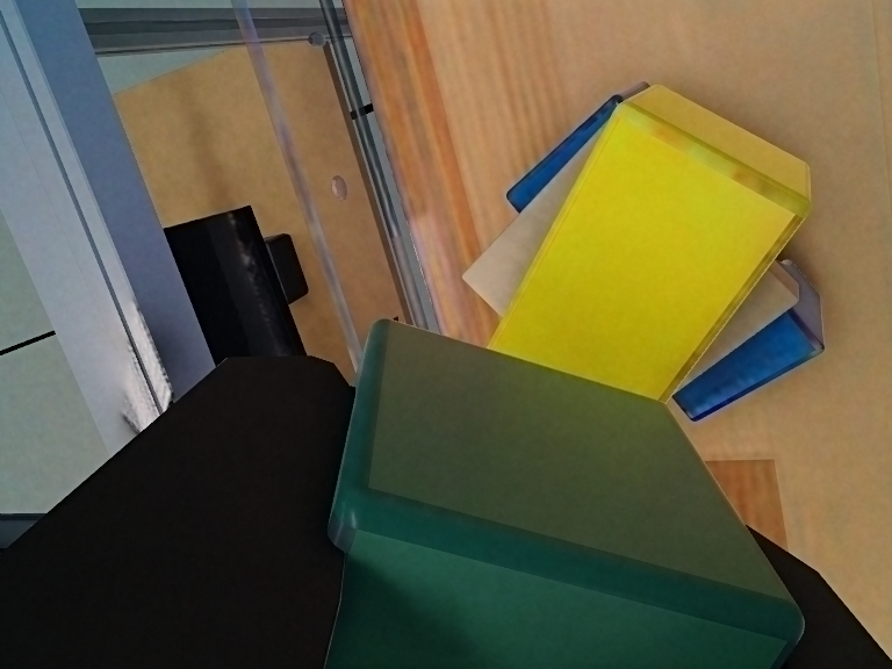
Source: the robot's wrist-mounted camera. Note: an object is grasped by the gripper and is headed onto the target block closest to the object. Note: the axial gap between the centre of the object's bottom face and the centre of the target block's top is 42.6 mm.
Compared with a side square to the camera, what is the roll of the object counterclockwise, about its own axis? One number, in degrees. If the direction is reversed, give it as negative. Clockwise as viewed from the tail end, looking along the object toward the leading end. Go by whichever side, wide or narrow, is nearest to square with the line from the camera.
-24
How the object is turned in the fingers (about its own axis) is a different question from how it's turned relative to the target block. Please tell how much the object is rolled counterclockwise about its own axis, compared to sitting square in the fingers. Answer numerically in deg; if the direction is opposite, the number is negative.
3
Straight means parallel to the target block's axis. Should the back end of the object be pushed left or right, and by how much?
Left, 25°
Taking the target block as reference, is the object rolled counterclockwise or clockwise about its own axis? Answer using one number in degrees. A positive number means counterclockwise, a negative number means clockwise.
6
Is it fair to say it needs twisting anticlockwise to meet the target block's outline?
No
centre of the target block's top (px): [599, 332]
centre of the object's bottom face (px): [476, 481]
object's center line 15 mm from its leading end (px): [486, 583]
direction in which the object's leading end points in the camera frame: [-0.02, -0.37, 0.93]
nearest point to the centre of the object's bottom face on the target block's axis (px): [503, 491]
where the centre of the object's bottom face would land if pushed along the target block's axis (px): [579, 326]
